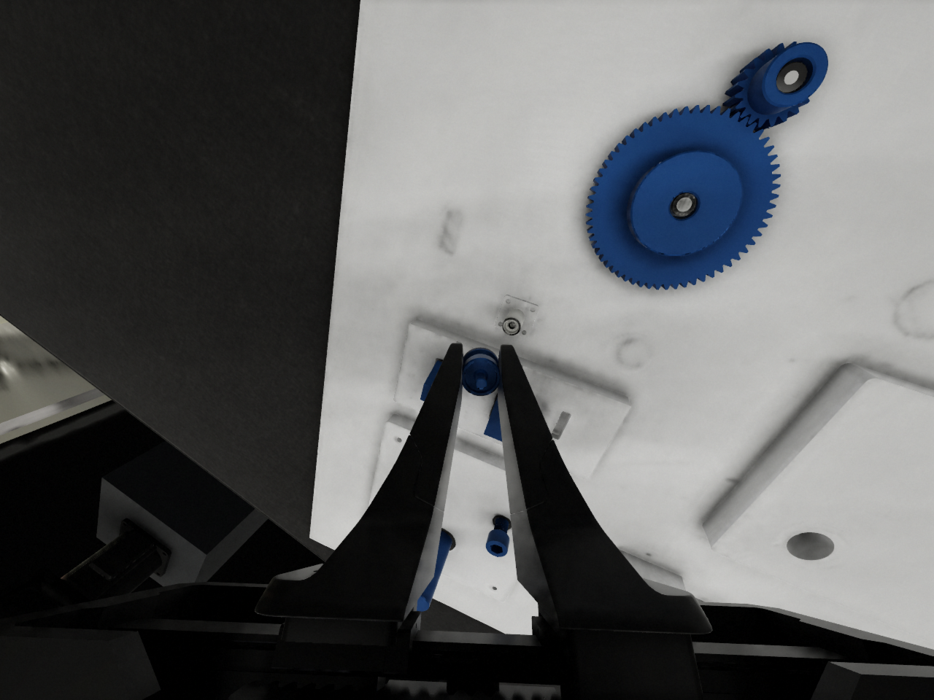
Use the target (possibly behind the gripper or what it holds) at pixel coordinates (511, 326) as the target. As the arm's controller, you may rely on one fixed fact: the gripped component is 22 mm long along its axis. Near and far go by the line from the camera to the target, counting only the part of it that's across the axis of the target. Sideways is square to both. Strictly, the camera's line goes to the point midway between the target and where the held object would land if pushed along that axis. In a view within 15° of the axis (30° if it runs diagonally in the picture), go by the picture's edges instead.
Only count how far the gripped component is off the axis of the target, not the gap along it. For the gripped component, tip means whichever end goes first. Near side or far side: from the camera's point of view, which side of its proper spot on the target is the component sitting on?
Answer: Far side
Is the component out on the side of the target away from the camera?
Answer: Yes
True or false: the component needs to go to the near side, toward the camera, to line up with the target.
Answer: True
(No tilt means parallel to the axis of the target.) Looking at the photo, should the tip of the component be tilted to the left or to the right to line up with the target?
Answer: To the right.
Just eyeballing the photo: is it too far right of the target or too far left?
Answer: It's too far left.
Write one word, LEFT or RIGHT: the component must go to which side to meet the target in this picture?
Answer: RIGHT
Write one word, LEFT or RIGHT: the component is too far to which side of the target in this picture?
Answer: LEFT
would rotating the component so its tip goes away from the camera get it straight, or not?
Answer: no
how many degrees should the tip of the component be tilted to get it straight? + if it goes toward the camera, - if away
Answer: +15°
